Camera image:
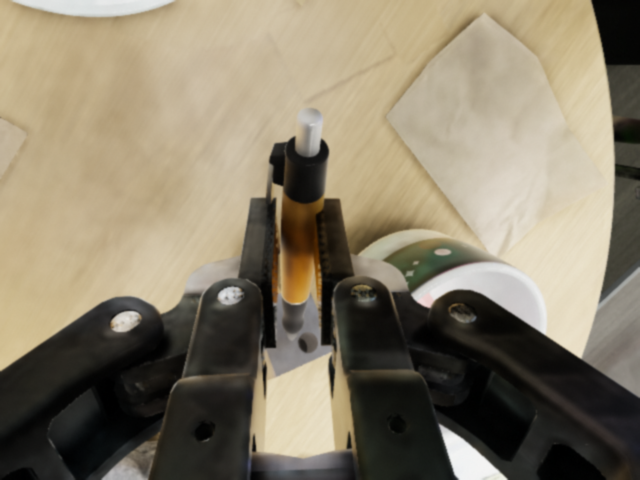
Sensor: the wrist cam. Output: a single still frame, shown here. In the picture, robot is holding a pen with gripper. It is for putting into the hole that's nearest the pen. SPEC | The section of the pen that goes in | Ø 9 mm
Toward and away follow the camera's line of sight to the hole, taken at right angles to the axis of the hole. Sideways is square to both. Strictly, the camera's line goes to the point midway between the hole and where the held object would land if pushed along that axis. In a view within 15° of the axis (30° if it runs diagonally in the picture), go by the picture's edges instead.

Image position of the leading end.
(291, 337)

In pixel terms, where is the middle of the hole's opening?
(308, 342)

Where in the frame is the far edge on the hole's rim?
(316, 337)

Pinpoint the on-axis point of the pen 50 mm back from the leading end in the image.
(295, 294)

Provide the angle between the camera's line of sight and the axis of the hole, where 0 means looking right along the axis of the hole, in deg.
20 degrees

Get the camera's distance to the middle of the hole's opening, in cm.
21.9 cm

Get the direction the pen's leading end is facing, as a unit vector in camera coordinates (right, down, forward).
[-0.08, 0.54, 0.84]

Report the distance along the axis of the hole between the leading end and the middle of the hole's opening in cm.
0.41 cm

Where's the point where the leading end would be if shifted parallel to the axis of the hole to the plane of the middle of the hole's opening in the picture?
(289, 339)

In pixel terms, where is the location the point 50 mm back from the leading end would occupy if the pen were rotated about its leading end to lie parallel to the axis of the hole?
(327, 316)

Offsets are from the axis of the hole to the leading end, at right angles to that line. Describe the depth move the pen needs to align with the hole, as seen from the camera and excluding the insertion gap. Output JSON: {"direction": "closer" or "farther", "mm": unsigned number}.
{"direction": "farther", "mm": 8.0}

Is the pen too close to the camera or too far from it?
Too close

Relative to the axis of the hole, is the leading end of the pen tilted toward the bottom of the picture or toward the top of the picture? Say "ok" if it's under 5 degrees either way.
Down

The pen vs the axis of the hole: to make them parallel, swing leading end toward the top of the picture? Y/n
Yes

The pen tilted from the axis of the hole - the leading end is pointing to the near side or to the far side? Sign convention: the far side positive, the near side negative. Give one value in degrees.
8

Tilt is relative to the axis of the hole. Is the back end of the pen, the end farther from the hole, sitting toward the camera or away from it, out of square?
Toward the camera

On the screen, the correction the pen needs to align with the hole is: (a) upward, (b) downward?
(b) downward

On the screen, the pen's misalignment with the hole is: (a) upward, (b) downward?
(a) upward
